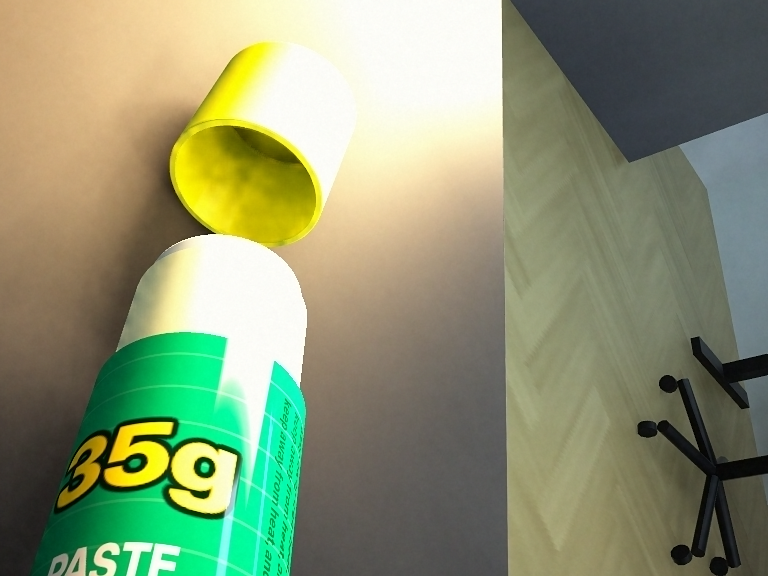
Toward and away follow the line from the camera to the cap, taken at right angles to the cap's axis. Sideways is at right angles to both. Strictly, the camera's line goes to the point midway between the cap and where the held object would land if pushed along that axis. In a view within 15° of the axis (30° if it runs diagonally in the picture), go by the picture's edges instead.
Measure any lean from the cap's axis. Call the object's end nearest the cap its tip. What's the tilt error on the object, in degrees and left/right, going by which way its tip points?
9° left
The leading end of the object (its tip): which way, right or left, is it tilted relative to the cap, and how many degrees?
Left, 9°
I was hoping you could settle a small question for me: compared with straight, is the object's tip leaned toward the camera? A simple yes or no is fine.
No
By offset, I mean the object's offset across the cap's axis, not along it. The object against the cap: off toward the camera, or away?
toward the camera
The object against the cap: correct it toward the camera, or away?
away
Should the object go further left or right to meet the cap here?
left
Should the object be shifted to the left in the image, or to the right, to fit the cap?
It should be shifted to the left.
